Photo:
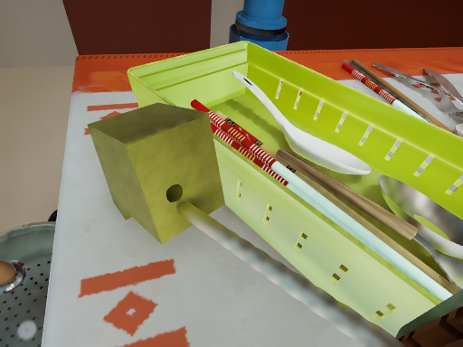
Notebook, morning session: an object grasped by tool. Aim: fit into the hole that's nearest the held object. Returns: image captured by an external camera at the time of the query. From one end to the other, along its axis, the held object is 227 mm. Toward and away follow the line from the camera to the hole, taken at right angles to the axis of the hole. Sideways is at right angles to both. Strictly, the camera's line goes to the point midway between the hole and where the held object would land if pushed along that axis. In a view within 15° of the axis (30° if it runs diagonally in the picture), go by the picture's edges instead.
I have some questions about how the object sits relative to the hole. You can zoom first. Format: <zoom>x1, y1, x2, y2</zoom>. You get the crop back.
<zoom>140, 150, 240, 250</zoom>
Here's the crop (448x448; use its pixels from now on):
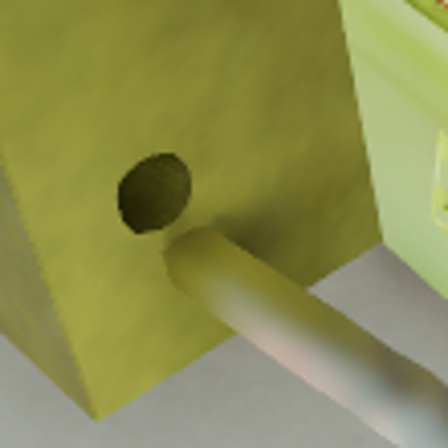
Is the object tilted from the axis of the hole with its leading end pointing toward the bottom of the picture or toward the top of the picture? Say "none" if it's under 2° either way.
none
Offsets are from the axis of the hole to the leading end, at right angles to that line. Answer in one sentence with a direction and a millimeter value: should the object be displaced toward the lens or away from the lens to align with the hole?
It should be displaced 5.8 mm toward the lens.
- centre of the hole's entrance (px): (154, 193)
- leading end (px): (186, 253)
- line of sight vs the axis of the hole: 37.6°
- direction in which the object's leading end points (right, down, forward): [-0.67, -0.29, 0.69]
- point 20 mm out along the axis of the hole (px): (291, 280)
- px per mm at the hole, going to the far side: 9.1
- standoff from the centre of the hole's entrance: 1.4 mm
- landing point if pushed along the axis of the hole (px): (178, 248)
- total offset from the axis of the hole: 6.5 mm
